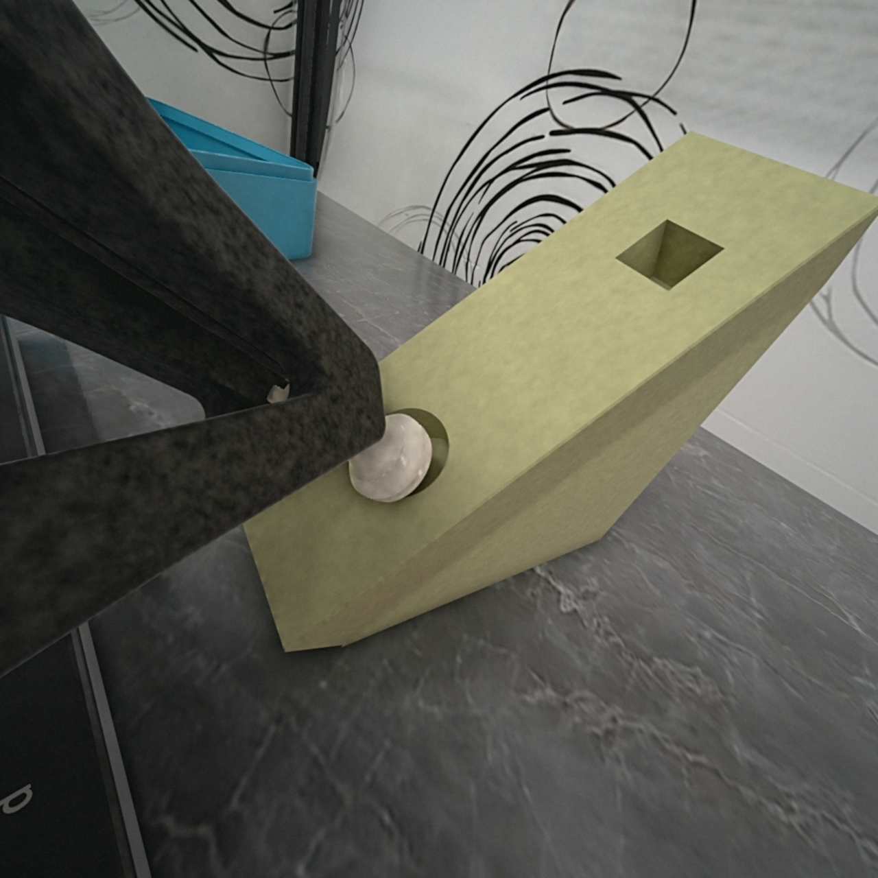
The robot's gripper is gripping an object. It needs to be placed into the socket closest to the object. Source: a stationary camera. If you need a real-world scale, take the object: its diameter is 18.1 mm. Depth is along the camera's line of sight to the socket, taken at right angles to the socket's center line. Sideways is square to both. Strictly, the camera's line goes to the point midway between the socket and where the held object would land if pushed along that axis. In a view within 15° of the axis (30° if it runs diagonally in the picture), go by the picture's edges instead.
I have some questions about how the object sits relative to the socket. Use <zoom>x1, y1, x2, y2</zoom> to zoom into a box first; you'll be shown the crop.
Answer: <zoom>200, 340, 480, 620</zoom>
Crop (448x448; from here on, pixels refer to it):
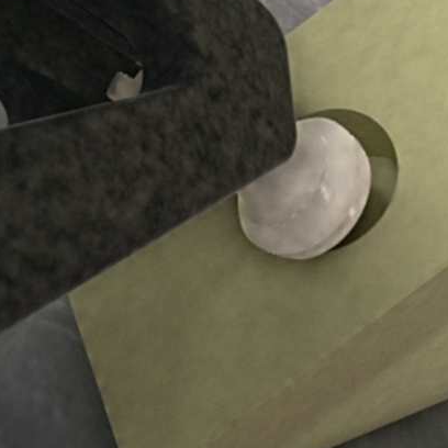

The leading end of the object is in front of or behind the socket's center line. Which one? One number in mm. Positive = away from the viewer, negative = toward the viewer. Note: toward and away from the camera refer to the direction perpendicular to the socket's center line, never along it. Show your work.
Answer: Leading end at (316, 196), socket at (323, 177)
Gap along the axis ≈ 2.5 mm
Pushed straight in, it lands at (323, 202)
Its miss has a component of 17.8 px toward the viewer
Scale that way ≈ 6.35 px/mm
Offset = 17.8 / 6.35 = 2.8 mm
So: -2.8

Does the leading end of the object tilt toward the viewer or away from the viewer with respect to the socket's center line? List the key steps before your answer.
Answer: Leading end at (316, 196)
20 mm back along its center line: (201, 121)
If it were straight, that would be at (240, 127)
The difference has a component of 37.6 px away from the viewer
At about 7.31 px/mm, that's 37.6 / 7.31 = 5.1 mm
Its back end leans asin(5.1 / 20) = 15° that way, so its leading end points toward the viewer
So: Toward

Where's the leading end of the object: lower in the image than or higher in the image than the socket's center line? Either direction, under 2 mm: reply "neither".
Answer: Lower
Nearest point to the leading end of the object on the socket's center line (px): (316, 170)
